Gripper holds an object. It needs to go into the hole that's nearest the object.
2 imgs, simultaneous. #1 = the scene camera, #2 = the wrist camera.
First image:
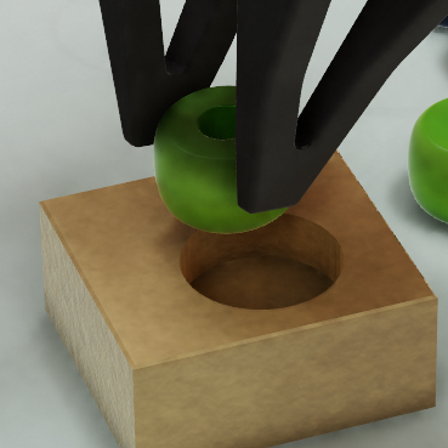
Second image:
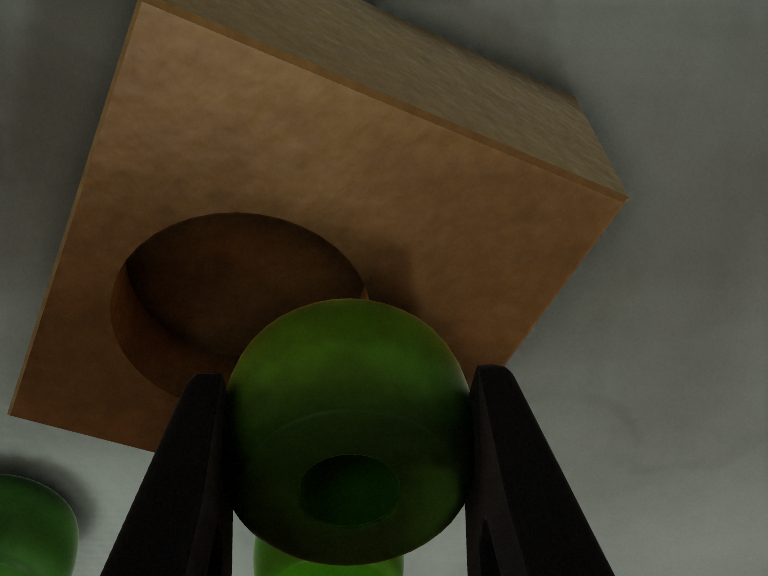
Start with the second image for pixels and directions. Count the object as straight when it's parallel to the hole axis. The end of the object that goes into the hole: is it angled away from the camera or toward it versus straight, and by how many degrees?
Away from the camera, 4.2°

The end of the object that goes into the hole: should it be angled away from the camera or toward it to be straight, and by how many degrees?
Toward the camera, 4.2°

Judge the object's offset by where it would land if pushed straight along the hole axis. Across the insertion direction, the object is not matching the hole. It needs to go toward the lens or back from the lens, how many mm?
Toward the lens, 3.3 mm.

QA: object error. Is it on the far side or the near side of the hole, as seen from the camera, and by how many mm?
Far side, 3.3 mm

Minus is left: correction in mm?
-12.9 mm

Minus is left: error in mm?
12.9 mm

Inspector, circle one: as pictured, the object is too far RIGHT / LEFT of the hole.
Right
